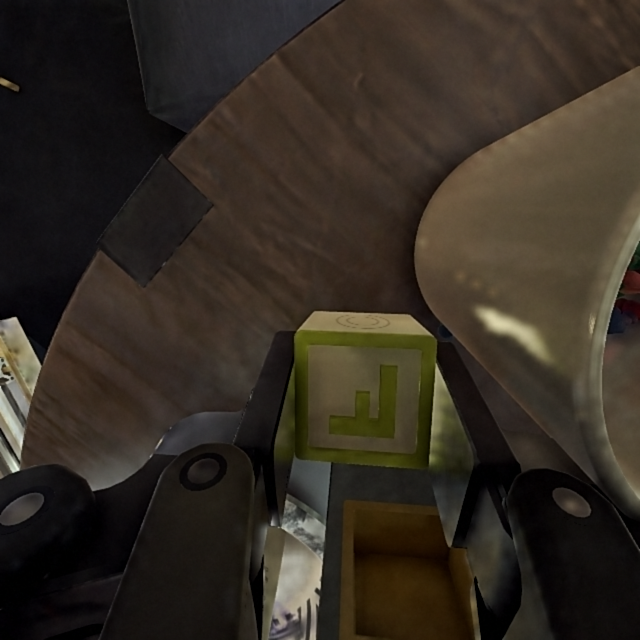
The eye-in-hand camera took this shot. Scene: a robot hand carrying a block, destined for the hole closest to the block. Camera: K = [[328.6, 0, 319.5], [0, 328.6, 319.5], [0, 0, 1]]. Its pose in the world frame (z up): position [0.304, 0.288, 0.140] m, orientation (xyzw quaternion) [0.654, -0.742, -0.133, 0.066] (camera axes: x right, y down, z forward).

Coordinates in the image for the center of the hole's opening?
(412, 565)

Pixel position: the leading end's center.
(359, 429)

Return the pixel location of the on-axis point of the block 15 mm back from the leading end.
(361, 375)

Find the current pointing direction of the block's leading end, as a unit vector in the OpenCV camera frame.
[-0.02, 0.99, 0.17]

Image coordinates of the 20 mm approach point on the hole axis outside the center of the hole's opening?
(420, 502)

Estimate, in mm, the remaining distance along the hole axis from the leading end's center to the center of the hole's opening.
31 mm

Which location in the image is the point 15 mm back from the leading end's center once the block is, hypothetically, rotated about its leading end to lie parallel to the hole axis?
(361, 377)

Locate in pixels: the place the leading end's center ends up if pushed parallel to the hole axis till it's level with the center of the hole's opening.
(354, 523)

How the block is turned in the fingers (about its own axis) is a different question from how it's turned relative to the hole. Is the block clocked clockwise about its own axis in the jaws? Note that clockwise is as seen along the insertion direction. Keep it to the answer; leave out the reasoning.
yes

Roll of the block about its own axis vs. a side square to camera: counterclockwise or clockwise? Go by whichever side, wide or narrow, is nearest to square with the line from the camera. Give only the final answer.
counterclockwise

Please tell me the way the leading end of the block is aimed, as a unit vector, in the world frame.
[-0.98, 0.15, 0.12]

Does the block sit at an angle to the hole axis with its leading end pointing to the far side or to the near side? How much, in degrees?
6.9° to the near side

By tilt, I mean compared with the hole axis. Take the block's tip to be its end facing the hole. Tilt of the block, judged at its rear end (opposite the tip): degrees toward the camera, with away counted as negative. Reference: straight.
-6.9°

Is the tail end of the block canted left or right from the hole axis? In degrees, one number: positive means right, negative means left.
-0.9

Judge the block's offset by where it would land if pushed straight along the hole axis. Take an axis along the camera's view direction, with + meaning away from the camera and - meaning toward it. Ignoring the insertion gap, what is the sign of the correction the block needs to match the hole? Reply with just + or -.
-

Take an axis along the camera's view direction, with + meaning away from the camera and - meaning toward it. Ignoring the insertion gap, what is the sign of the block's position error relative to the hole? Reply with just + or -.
+

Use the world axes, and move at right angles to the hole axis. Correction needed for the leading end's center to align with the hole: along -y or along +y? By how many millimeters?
14 mm -y

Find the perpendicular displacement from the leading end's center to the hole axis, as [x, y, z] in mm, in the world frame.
[-2.1, -14.2, 11.0]

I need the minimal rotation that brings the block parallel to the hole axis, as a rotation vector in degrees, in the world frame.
[-1, -7, 0]
